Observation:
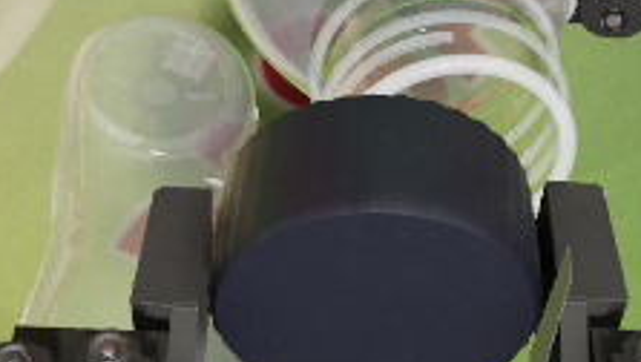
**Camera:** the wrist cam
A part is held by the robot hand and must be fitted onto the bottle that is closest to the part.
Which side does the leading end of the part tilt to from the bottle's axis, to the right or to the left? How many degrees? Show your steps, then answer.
Leading end at [374, 209]
10 mm back along its center line: [374, 268]
If it were straight, that would be at [382, 263]
The difference has a component of 8.4 px to the left
At about 8.08 px/mm, that's 8.4 / 8.08 = 1.0 mm
Its tail end leans asin(1.0 / 10) = 6° that way, so its leading end points to the right
Answer: 6 degrees right

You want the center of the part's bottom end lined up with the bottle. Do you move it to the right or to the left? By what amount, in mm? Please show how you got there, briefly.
Leading end at [374, 209], bottle at [453, 164]
Gap along the axis ≈ 7.5 mm
Pushed straight on, it lands at [369, 171]
Its miss has a component of 84.1 px to the left
Scale that way ≈ 7.49 px/mm
Offset = 84.1 / 7.49 = 11.2 mm
Answer: 11.2 mm right

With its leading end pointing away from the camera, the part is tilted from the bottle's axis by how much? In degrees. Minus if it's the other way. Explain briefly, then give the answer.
If it were straight, the part would be seen about 42° from end-on
It's seen about 48° from end-on
Its tail end leans 48 - 42 = 6° further from the camera, so its leading end points nearer to the camera
Answer: -6

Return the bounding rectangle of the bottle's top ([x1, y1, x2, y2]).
[329, 62, 577, 254]

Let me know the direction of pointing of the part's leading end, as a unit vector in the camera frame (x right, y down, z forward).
[0.02, -0.76, 0.65]
